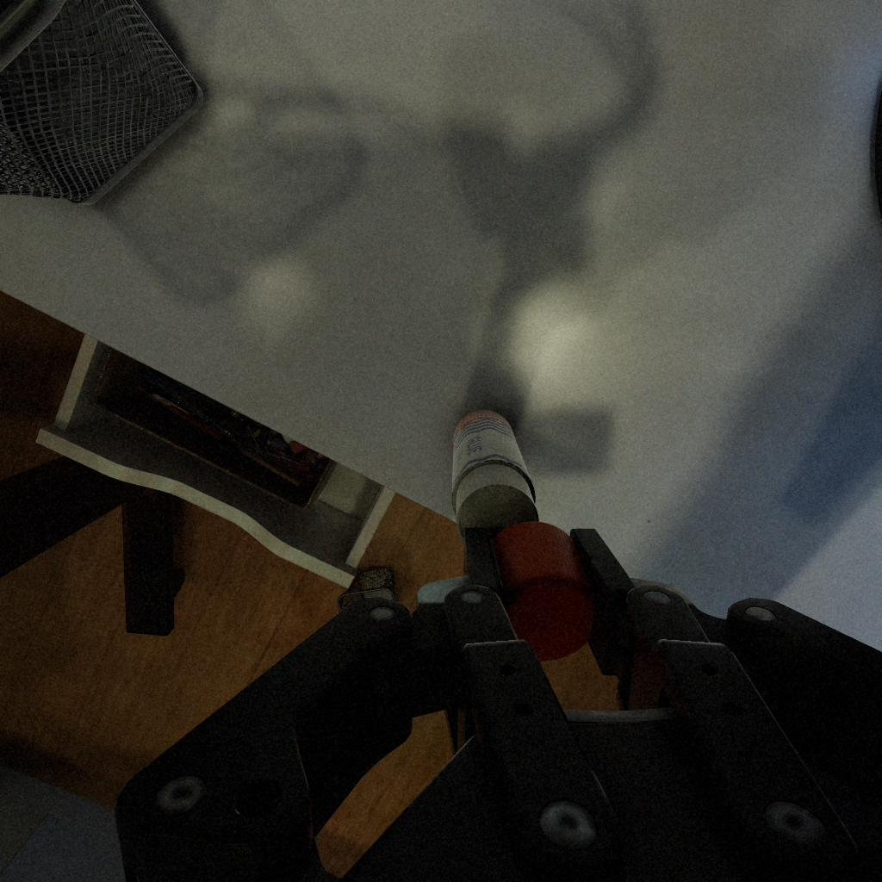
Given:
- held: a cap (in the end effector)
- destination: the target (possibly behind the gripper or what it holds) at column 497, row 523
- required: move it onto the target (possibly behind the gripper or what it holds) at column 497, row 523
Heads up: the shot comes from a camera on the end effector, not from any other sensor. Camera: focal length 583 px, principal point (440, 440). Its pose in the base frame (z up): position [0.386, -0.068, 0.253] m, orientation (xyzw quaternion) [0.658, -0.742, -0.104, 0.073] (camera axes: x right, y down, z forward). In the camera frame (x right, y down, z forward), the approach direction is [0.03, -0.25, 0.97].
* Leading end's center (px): (529, 562)
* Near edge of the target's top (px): (488, 485)
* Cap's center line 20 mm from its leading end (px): (542, 610)
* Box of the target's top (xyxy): [456, 484, 539, 561]
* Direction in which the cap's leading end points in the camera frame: [-0.02, -0.41, 0.91]
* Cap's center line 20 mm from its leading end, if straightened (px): (539, 598)
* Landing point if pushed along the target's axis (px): (527, 555)
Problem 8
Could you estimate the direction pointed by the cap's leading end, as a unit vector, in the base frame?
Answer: [0.17, 0.03, -0.98]
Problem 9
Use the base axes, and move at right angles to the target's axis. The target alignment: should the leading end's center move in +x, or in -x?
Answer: +x
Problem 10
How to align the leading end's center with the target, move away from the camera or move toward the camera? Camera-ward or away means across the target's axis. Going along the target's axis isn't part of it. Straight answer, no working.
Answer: Toward
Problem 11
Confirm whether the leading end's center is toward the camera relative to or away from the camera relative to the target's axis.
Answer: Away
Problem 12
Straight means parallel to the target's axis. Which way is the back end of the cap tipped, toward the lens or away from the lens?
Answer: Away from the lens
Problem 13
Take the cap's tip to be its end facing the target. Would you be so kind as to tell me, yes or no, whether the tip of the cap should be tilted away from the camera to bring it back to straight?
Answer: Yes
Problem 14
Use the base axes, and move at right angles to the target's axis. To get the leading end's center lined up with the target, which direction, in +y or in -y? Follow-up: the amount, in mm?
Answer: +y, 7.7 mm
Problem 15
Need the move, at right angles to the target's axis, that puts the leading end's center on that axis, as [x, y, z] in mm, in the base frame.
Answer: [10.7, 7.7, 0.0]
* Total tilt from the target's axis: 10°
